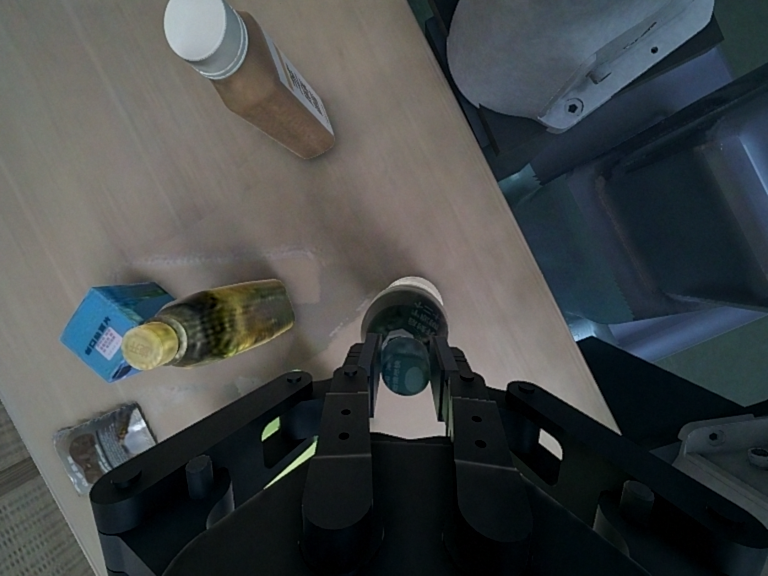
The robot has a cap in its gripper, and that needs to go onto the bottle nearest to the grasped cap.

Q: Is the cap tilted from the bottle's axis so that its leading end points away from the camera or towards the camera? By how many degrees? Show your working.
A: Leading end at [405, 358]
10 mm back along its center line: [405, 369]
If it were straight, that would be at [403, 364]
The difference has a component of 4.3 px away from the camera
At about 2.07 px/mm, that's 4.3 / 2.07 = 2.1 mm
Its back end leans asin(2.1 / 10) = 12° that way, so its leading end points towards the camera
Final answer: 12° towards

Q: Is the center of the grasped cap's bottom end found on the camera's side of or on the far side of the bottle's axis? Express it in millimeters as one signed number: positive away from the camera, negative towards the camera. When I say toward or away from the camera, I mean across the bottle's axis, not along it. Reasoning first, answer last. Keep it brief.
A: Leading end at [405, 358], bottle at [398, 349]
Gap along the axis ≈ 28.1 mm
Pushed straight on, it lands at [408, 343]
Its miss has a component of 9.4 px towards the camera
Scale that way ≈ 1.66 px/mm
Offset = 9.4 / 1.66 = 5.7 mm
Final answer: -5.7

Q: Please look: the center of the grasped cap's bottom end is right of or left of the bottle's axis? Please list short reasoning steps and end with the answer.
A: Leading end at [405, 358], bottle at [398, 349]
Gap along the axis ≈ 28.1 mm
Pushed straight on, it lands at [408, 343]
Its miss has a component of 8.1 px right
Scale that way ≈ 1.71 px/mm
Offset = 8.1 / 1.71 = 4.7 mm
Final answer: right

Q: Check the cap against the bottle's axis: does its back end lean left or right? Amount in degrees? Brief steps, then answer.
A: Leading end at [405, 358]
10 mm back along its center line: [405, 369]
If it were straight, that would be at [403, 364]
The difference has a component of 3.2 px right
At about 2.16 px/mm, that's 3.2 / 2.16 = 1.5 mm
Its back end leans asin(1.5 / 10) = 9° that way, so its leading end points left
Final answer: 9° right

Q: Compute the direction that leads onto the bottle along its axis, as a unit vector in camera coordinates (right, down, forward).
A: [0.13, -0.09, 0.99]

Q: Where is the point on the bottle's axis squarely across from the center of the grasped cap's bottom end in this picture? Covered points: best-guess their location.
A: [393, 365]
